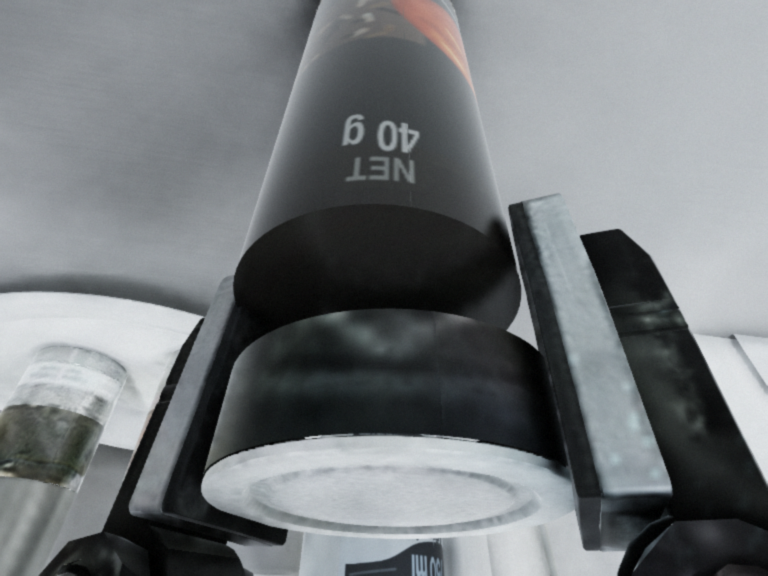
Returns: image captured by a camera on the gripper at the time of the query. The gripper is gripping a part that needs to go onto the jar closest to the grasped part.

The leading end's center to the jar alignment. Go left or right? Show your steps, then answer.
Leading end at (391, 399), jar at (377, 312)
Gap along the axis ≈ 12.2 mm
Pushed straight on, it lands at (391, 321)
Its miss has a component of 14.5 px right
Scale that way ≈ 6.81 px/mm
Offset = 14.5 / 6.81 = 2.1 mm
Final answer: Left
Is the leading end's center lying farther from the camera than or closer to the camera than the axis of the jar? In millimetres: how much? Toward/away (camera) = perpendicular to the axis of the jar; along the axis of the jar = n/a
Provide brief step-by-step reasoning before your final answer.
Leading end at (391, 399), jar at (377, 312)
Gap along the axis ≈ 12.2 mm
Pushed straight on, it lands at (391, 321)
Its miss has a component of 9.5 px farther from the camera
Scale that way ≈ 3.86 px/mm
Offset = 9.5 / 3.86 = 2.5 mm
Final answer: 2.5 mm farther
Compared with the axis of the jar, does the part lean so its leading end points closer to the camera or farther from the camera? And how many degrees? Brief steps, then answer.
Leading end at (391, 399)
10 mm back along its center line: (390, 481)
If it were straight, that would be at (390, 481)
The difference has a component of 0.3 px closer to the camera
At about 2.22 px/mm, that's 0.3 / 2.22 = 0.1 mm
Its rear end leans asin(0.1 / 10) = 1° that way, so its leading end points farther from the camera
Final answer: 1° farther
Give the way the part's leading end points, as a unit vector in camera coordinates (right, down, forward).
[0.02, -0.78, 0.63]
